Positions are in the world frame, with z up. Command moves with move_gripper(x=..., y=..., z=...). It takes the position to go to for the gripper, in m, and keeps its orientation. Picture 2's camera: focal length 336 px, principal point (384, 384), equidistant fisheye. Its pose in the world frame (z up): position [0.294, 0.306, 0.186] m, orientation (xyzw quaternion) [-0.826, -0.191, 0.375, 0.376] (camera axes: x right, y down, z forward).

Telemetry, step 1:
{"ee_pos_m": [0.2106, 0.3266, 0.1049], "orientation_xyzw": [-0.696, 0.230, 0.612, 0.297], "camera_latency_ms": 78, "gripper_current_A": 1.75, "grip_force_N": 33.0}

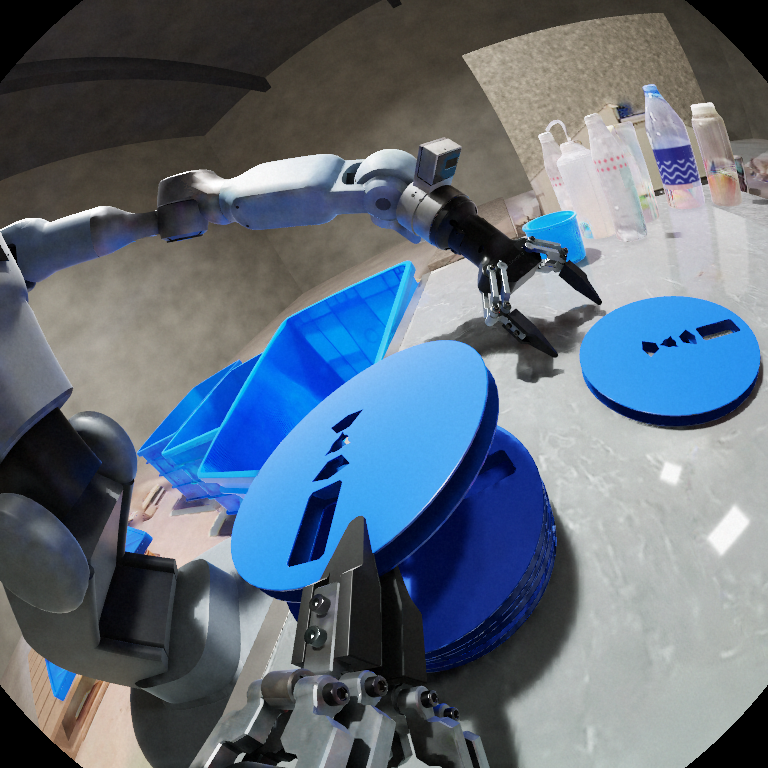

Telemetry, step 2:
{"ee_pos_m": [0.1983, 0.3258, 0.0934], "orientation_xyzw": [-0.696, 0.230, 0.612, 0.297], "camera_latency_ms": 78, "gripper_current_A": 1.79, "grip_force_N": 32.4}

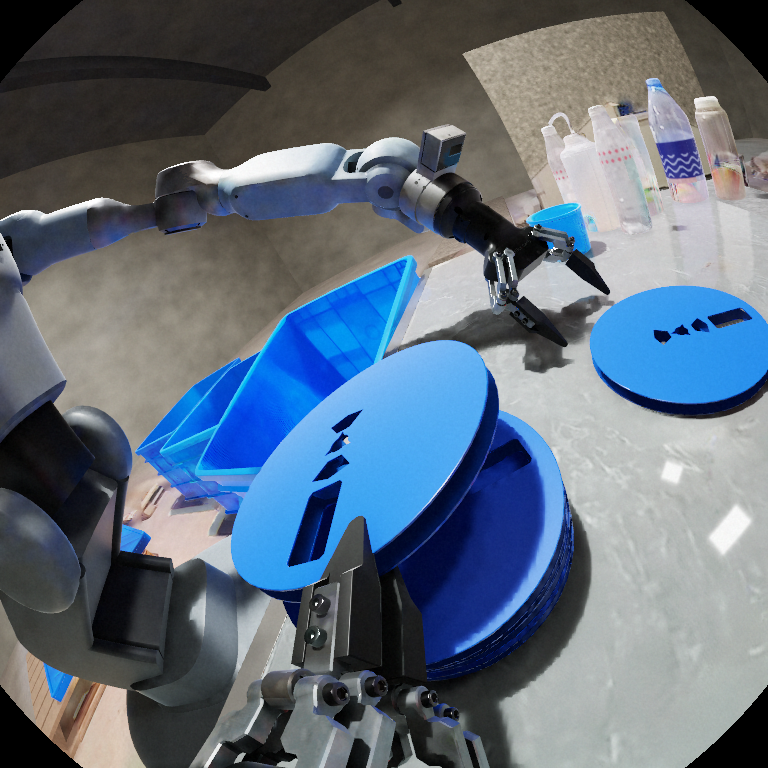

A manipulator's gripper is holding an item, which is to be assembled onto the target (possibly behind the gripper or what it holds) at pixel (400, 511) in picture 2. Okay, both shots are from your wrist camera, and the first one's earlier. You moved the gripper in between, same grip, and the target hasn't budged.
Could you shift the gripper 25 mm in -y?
move_gripper(x=0.1983, y=0.3008, z=0.0934)

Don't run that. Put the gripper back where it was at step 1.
move_gripper(x=0.2106, y=0.3266, z=0.1049)
